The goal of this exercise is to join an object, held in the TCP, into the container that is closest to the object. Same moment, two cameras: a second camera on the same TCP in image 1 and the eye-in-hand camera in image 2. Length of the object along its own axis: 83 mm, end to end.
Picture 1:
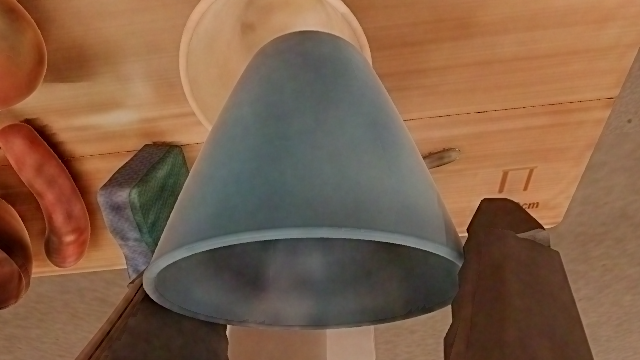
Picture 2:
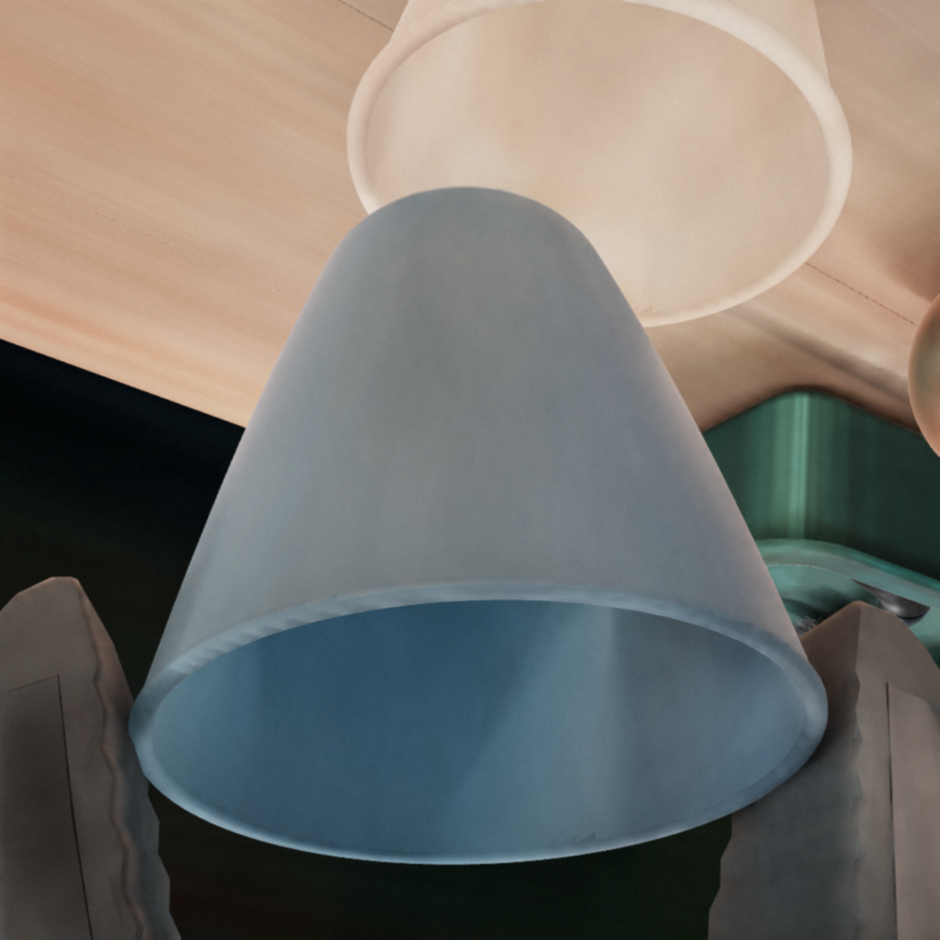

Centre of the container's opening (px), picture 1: (277, 83)
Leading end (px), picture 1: (309, 83)
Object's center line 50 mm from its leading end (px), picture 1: (310, 192)
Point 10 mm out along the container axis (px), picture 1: (276, 92)
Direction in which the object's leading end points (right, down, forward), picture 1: [-0.02, -0.83, 0.55]
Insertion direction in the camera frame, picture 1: [-0.03, -0.62, 0.78]
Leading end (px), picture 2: (463, 298)
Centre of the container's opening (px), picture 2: (586, 196)
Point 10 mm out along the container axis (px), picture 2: (579, 240)
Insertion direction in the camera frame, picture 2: [0.17, -0.90, 0.39]
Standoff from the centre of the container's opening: 25.6 mm
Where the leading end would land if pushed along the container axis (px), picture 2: (486, 181)
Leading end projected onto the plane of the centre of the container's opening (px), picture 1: (309, 60)
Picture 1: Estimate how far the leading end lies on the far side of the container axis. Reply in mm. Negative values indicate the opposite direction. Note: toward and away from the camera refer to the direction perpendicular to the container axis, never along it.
-12.2
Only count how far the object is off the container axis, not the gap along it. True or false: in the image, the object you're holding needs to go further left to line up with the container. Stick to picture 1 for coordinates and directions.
True
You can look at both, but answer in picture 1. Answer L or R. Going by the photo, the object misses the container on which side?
R
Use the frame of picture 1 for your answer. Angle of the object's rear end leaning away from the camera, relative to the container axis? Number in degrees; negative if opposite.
18
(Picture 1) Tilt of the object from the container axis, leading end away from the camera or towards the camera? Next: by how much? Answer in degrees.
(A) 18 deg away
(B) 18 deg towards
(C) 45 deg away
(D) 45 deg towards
B
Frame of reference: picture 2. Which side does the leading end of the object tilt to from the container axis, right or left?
Left
